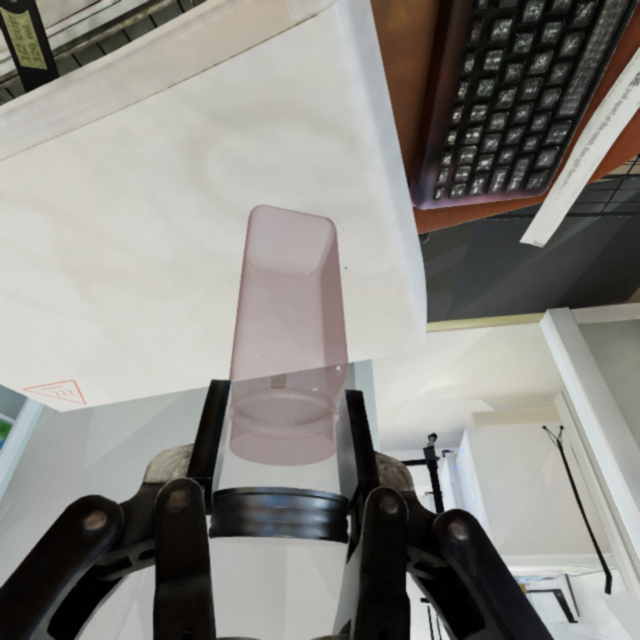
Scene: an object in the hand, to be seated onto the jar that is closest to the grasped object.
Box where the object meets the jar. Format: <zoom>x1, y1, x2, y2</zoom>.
<zoom>150, 380, 360, 590</zoom>
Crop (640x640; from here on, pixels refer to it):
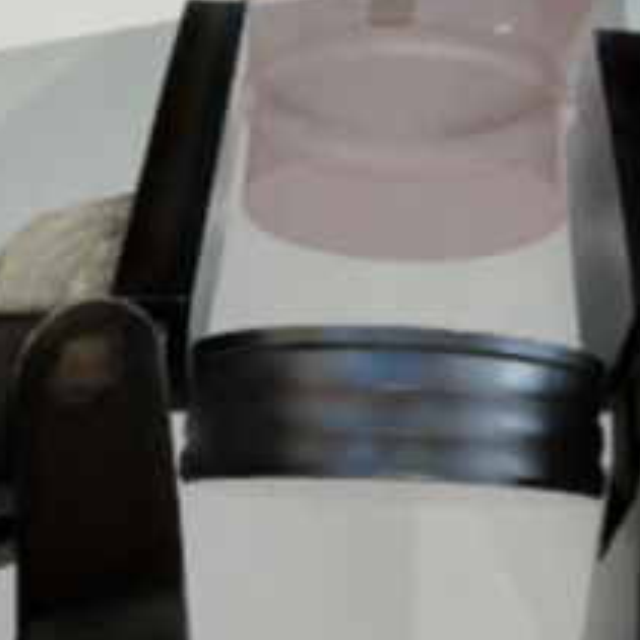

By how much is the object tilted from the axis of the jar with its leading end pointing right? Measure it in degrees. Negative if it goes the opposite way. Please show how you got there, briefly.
Leading end at x=398, y=363
10 mm back along its center line: x=390, y=472
If it were straight, that would be at x=392, y=471
The difference has a component of 1.8 px left
At about 10.04 px/mm, that's 1.8 / 10.04 = 0.2 mm
Its tail end leans asin(0.2 / 10) = 1° that way, so its leading end points right
=> +1

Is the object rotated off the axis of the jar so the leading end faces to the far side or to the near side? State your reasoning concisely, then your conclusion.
If it were straight, the object would be seen about 78° from end-on
It's seen about 82° from end-on
Its tail end leans 82 - 78 = 4° to the far side, so its leading end points to the near side
=> Near side

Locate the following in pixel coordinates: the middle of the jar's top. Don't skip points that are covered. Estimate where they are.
x=407, y=213

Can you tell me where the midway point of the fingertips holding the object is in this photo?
x=412, y=61

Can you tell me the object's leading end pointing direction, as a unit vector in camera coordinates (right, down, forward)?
[0.03, -0.84, 0.55]

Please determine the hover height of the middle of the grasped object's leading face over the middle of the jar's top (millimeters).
15.9

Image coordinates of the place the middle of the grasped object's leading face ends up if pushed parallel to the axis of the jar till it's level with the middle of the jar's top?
x=408, y=211
